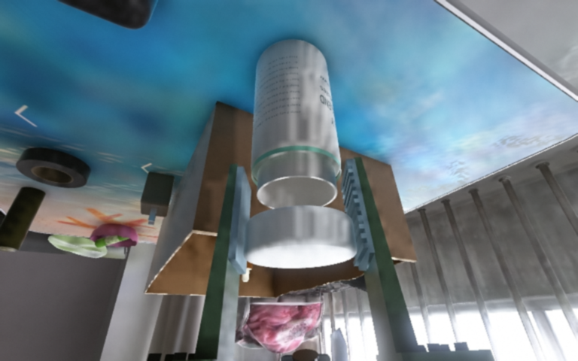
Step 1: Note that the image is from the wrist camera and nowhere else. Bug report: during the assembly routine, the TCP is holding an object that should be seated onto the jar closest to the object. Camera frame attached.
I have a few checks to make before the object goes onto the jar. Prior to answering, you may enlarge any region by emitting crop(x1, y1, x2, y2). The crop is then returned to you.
crop(210, 150, 400, 340)
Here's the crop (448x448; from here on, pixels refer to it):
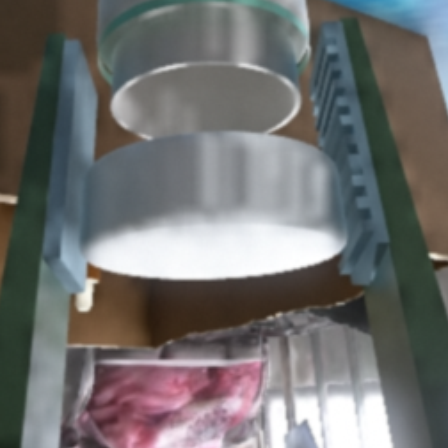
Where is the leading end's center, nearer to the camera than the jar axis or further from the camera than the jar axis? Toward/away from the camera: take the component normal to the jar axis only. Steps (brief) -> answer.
Leading end at (209, 177), jar at (205, 109)
Gap along the axis ≈ 19.1 mm
Pushed straight on, it lands at (205, 93)
Its miss has a component of 15.2 px nearer to the camera
Scale that way ≈ 2.03 px/mm
Offset = 15.2 / 2.03 = 7.5 mm
=> nearer
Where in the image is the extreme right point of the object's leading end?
(334, 172)
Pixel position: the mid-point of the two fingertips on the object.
(203, 62)
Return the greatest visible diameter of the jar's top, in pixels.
190 px
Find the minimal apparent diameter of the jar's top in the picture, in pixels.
84 px
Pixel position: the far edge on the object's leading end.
(210, 212)
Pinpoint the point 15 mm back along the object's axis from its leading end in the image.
(213, 252)
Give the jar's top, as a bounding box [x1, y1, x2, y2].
[110, 61, 300, 145]
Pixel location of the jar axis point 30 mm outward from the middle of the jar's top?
(211, 240)
